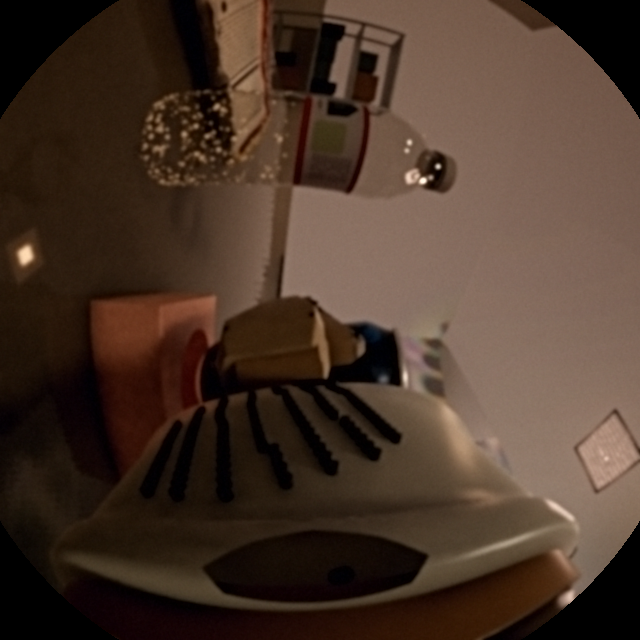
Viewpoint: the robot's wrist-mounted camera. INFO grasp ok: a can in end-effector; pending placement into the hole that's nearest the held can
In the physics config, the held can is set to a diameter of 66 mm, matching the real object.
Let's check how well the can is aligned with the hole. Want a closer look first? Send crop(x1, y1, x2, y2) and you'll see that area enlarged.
crop(110, 180, 500, 570)
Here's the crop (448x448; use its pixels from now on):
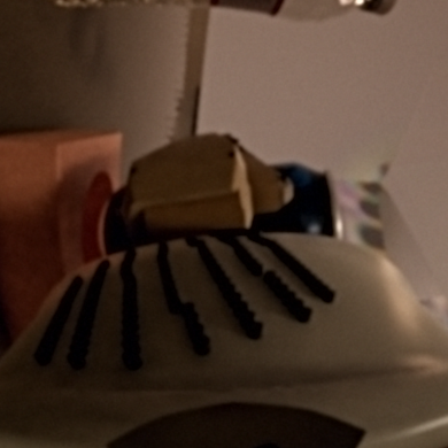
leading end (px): (126, 234)
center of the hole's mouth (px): (100, 225)
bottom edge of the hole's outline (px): (97, 281)
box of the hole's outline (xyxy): [81, 170, 114, 281]
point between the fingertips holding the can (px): (218, 218)
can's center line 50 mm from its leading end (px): (200, 232)
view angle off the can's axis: 54 degrees
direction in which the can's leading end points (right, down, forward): [-0.97, 0.12, 0.23]
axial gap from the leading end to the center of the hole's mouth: 15.8 mm
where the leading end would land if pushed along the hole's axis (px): (101, 231)
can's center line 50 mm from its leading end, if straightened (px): (206, 240)
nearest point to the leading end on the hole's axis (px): (125, 228)
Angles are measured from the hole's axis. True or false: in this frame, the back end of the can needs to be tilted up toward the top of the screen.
False
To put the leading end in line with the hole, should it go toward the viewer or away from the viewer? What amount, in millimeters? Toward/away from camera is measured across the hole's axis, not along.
Unclear from this view: somewhere between 7.0 mm toward and 4.0 mm away. A closer look or another angle would help.
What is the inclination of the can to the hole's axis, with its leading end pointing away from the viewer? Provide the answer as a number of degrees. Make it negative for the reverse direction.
24
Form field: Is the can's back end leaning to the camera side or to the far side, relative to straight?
The back end leans 24° to the camera side.
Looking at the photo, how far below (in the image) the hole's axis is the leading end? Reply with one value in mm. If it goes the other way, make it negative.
3.5
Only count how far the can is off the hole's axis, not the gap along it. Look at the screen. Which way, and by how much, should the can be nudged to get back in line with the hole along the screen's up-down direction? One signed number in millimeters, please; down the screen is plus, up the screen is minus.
-3.5 mm
